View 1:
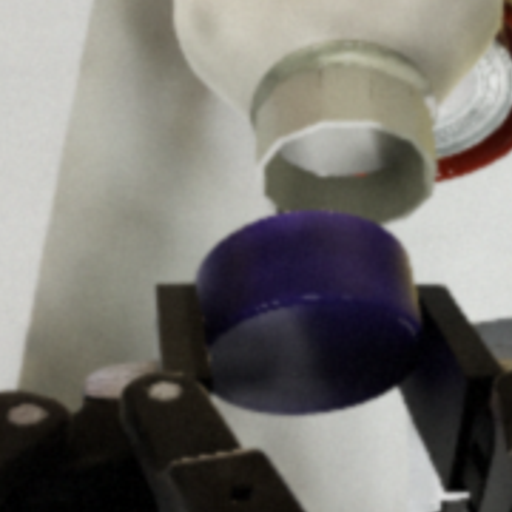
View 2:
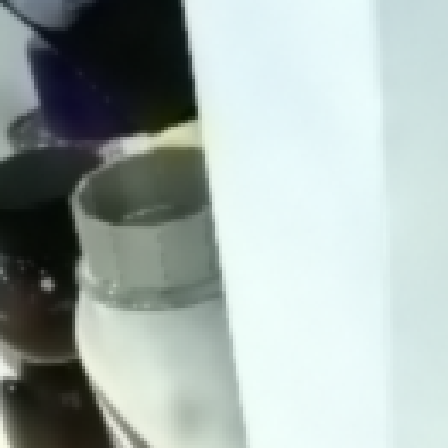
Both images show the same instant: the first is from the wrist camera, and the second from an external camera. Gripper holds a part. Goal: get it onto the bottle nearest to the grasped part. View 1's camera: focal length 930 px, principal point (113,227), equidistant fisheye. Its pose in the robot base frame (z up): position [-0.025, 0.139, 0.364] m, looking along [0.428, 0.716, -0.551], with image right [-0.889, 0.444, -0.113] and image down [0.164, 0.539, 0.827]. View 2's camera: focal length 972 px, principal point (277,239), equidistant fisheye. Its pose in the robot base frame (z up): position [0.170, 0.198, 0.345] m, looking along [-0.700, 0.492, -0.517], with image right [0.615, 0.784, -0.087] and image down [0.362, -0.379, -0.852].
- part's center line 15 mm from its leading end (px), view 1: (309,351)
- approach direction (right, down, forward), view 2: [0.09, 0.85, 0.52]
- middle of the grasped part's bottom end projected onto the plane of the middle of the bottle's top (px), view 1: (301,182)
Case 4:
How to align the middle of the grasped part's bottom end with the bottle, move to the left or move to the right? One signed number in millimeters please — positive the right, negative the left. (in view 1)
8.8
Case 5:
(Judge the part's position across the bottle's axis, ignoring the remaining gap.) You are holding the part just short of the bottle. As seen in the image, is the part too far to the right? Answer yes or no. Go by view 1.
No
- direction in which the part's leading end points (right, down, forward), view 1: [0.02, -0.79, 0.62]
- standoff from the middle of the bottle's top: 22.5 mm
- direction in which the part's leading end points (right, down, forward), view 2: [0.18, 0.88, 0.44]
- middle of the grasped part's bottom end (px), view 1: (301,280)
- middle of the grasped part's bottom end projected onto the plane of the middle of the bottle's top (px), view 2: (167,203)
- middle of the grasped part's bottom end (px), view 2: (151,100)
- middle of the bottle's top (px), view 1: (346,181)
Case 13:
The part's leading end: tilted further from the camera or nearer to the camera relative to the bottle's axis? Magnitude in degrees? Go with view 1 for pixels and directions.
further, 3.4 degrees
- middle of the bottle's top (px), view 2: (155,185)
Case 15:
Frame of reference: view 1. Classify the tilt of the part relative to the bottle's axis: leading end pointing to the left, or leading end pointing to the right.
left
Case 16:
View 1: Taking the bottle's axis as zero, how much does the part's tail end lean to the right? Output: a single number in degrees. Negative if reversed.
6.2
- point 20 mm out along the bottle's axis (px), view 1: (349,268)
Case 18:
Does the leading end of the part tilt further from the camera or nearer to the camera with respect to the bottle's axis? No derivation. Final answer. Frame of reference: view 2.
nearer
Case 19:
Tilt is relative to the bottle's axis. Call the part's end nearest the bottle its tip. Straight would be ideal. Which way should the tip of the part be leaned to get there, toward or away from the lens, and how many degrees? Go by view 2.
Away from the lens, 5.3°
